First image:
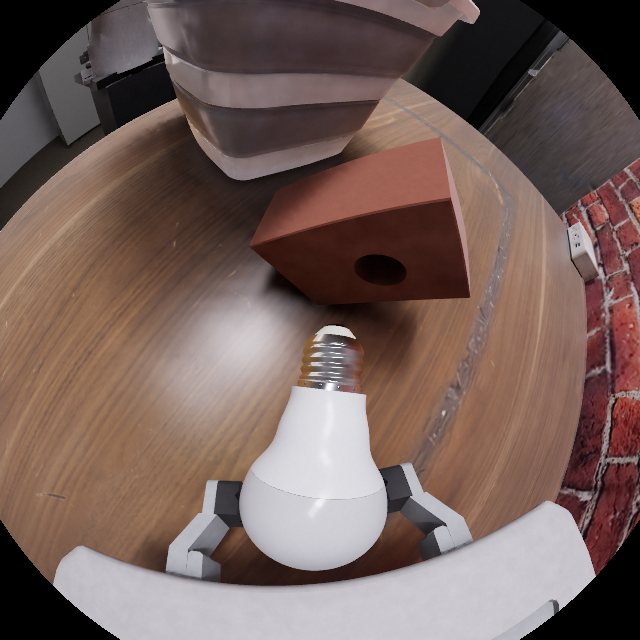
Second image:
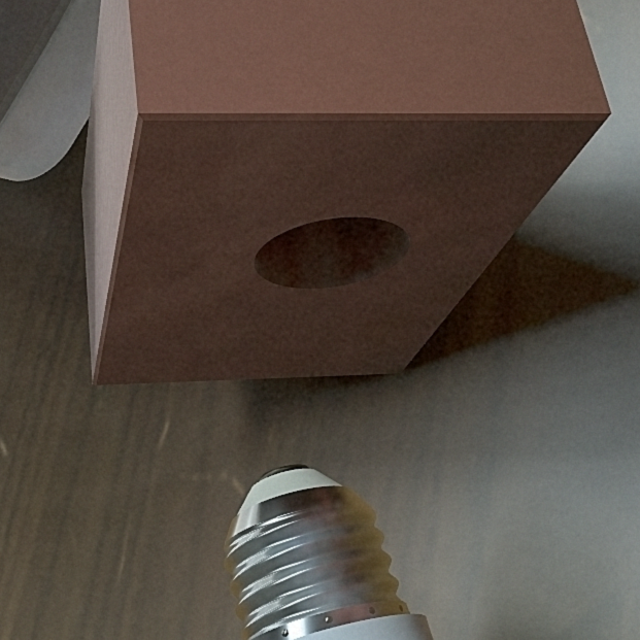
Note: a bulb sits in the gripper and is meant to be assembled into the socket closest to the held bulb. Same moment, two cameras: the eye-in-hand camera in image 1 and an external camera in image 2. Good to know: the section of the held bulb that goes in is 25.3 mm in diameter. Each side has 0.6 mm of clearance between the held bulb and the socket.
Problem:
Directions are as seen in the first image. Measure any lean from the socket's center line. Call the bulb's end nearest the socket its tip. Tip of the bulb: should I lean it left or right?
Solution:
Right.
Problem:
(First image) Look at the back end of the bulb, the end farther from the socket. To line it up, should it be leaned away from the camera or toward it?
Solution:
Toward it
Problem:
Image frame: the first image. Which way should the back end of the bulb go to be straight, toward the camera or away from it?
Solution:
Toward the camera, by 5.0°.
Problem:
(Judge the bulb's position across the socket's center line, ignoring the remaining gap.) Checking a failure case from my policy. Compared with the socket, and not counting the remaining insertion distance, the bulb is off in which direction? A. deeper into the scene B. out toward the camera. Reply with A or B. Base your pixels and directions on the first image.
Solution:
B
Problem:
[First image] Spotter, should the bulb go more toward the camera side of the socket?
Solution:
No
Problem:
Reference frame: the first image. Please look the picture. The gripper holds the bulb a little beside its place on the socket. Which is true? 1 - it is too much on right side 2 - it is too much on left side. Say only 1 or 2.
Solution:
2
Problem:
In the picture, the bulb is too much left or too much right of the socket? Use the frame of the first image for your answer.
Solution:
Too much left
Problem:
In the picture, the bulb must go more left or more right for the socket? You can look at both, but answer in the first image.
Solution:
More right
